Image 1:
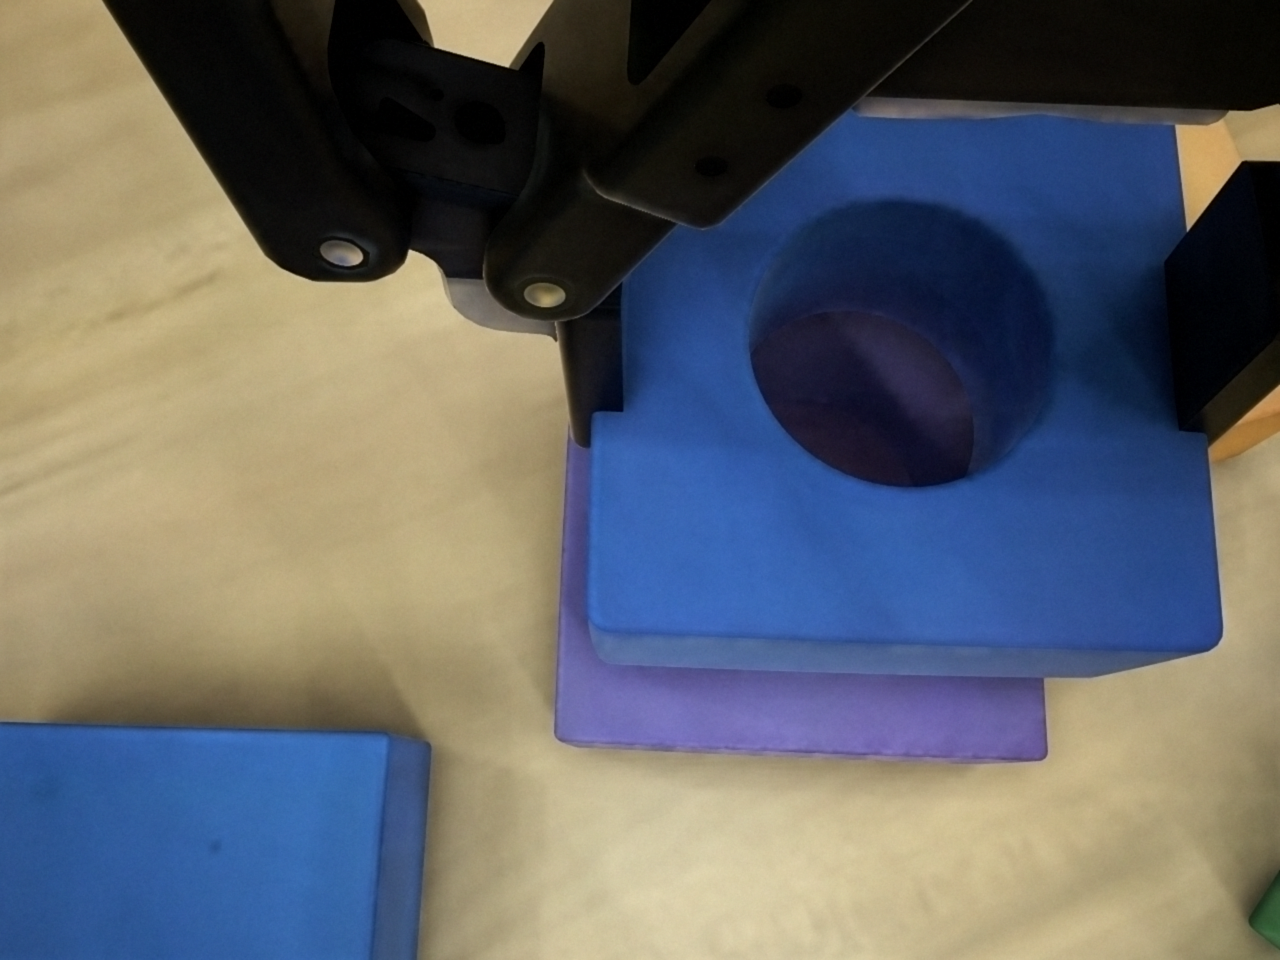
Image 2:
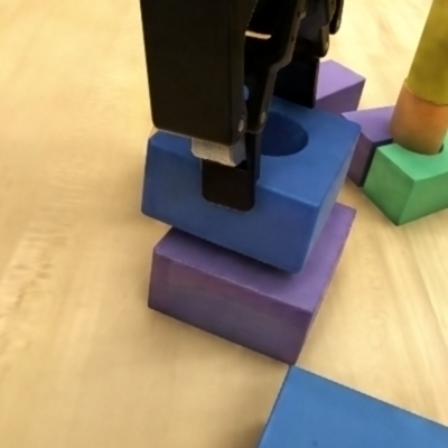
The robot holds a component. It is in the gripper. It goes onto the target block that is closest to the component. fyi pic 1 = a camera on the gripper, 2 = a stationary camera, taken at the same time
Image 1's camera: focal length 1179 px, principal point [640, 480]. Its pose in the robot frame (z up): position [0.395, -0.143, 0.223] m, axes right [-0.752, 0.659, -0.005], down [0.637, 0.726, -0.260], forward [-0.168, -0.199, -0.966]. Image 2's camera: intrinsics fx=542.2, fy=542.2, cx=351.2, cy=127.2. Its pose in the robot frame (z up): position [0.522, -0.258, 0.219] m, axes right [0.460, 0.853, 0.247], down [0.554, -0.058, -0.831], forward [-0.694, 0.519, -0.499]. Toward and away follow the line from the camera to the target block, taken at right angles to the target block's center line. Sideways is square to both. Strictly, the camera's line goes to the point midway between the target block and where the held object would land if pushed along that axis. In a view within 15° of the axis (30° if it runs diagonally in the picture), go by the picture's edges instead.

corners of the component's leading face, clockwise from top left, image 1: [610, 199], [1075, 213], [1108, 682], [591, 665]
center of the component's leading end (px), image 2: [252, 196]
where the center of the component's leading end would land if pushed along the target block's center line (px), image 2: [249, 210]
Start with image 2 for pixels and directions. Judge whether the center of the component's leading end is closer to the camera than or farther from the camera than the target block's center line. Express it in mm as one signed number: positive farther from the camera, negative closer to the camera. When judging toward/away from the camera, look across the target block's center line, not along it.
8.8
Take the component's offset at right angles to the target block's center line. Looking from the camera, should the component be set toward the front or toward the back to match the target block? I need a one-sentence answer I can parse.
It should be set toward the front.
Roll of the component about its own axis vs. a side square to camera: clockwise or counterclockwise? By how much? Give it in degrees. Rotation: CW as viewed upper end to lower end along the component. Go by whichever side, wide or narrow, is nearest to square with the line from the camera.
16° clockwise
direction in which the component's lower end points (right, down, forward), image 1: [0.00, 0.25, 0.97]
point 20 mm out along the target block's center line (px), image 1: [817, 481]
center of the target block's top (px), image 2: [266, 226]
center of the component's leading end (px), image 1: [846, 427]
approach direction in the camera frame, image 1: [0.00, 0.26, 0.97]
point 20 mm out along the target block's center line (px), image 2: [273, 194]
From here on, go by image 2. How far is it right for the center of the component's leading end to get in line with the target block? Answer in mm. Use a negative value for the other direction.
9.6
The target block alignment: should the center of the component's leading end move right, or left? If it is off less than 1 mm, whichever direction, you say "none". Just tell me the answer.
right
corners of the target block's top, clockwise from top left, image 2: [229, 160], [358, 208], [315, 313], [150, 248]
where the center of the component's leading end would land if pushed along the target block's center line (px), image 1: [836, 445]
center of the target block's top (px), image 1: [800, 513]
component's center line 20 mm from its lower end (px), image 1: [870, 385]
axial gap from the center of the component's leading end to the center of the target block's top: 9.4 mm
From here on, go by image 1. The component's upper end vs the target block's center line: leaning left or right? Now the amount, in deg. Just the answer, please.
1° right
